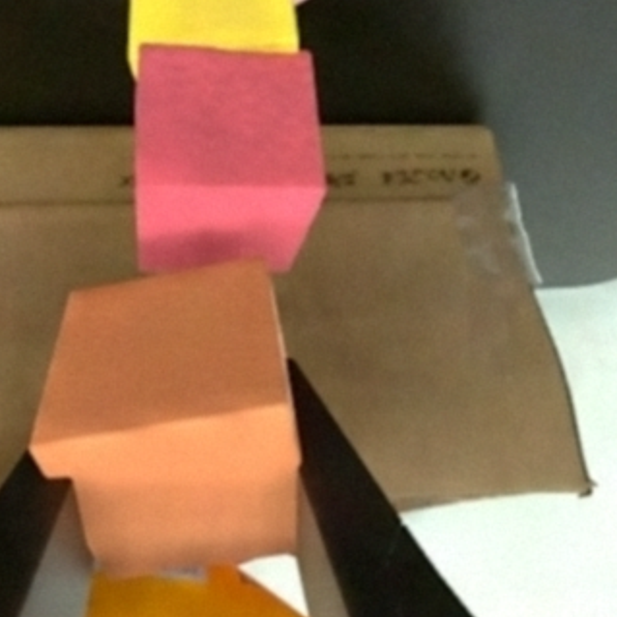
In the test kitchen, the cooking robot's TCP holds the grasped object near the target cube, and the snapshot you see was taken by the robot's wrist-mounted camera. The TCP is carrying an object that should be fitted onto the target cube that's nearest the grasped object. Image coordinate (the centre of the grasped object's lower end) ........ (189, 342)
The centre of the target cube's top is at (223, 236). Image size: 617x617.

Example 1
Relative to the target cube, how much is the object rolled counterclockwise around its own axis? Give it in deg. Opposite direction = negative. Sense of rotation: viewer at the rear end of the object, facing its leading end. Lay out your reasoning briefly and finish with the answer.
Across its leading end, its midline runs from (100, 358) to (279, 326)
Matched to the target cube, that would run from (95, 338) to (280, 346)
So it's rolled about 16° counterclockwise
=> 16
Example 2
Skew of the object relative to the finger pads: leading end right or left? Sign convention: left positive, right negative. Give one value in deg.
0
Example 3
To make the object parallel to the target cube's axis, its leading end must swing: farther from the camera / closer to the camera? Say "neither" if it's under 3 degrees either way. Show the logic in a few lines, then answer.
If it were straight, the object would be seen about 72° from end-on
It's seen about 42° from end-on
Its rear end leans 72 - 42 = 30° closer to the camera, so its leading end points farther from the camera
=> Closer
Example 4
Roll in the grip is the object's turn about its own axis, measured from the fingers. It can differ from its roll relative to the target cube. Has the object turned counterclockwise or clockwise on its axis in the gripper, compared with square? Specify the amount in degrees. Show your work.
Across its leading end, its midline runs from (100, 358) to (279, 326)
Square in the fingers, that would run from (96, 346) to (280, 338)
So it's rolled about 10° counterclockwise
=> Counterclockwise, 10 degrees
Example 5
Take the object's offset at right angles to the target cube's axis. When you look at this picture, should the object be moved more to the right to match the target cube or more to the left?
right
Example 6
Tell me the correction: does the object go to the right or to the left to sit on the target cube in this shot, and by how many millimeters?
To the right, 7.3 millimeters
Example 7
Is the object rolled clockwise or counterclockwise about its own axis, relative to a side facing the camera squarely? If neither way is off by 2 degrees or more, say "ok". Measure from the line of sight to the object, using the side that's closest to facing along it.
Counterclockwise
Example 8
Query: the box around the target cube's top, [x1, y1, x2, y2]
[134, 186, 329, 274]
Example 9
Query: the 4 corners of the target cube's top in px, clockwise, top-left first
(134, 186), (329, 191), (289, 274), (138, 272)
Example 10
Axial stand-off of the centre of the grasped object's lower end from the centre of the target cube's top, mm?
22.5 mm
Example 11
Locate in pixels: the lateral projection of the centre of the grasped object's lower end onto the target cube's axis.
(227, 340)
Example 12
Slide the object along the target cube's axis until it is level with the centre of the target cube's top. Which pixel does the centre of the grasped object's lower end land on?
(187, 238)
